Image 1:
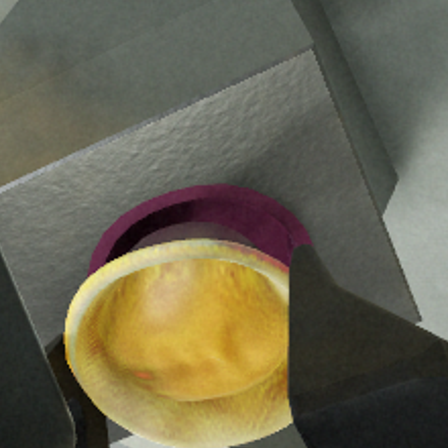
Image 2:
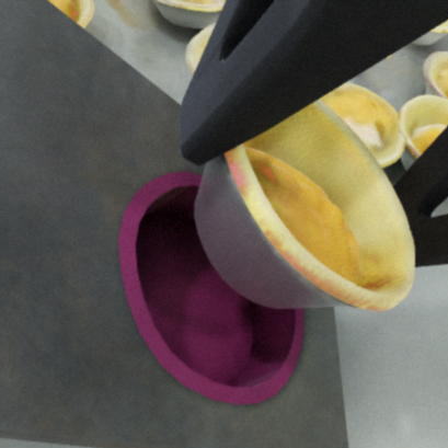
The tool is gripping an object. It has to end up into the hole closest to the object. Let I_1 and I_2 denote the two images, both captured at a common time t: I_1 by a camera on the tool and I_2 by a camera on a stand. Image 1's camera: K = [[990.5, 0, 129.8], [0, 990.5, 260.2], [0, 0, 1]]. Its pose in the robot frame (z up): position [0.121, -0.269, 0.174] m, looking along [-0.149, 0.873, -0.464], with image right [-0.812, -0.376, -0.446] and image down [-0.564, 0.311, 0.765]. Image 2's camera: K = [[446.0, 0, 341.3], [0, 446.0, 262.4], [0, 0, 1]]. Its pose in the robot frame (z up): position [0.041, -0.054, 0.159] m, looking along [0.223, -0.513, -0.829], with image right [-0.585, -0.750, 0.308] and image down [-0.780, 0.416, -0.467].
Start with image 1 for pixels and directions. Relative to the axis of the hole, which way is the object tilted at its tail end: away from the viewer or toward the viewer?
toward
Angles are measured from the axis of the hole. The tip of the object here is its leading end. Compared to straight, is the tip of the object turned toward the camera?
No
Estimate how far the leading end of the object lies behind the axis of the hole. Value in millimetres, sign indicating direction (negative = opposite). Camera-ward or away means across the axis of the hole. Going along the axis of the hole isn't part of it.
-6.4
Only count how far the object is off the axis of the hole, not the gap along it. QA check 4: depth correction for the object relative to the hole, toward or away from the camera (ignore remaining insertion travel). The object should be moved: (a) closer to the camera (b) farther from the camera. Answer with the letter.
b
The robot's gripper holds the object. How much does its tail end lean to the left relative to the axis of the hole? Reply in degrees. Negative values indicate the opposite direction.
6
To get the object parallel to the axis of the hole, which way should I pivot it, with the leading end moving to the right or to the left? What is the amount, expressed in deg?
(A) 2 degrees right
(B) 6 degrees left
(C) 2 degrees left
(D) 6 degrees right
B
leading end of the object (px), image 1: x=195, y=282
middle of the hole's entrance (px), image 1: x=201, y=284
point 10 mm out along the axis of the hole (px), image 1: x=208, y=313
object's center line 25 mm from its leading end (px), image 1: x=197, y=359
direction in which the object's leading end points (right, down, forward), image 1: [0.04, -0.57, 0.82]
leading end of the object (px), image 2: x=252, y=244
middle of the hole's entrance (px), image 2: x=228, y=281
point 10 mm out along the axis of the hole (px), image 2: x=262, y=263
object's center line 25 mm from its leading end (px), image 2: x=339, y=178
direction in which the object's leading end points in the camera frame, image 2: [-0.75, 0.48, 0.46]
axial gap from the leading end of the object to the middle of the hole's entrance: 6.8 mm
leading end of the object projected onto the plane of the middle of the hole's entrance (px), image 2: x=230, y=256
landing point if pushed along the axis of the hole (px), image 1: x=190, y=263
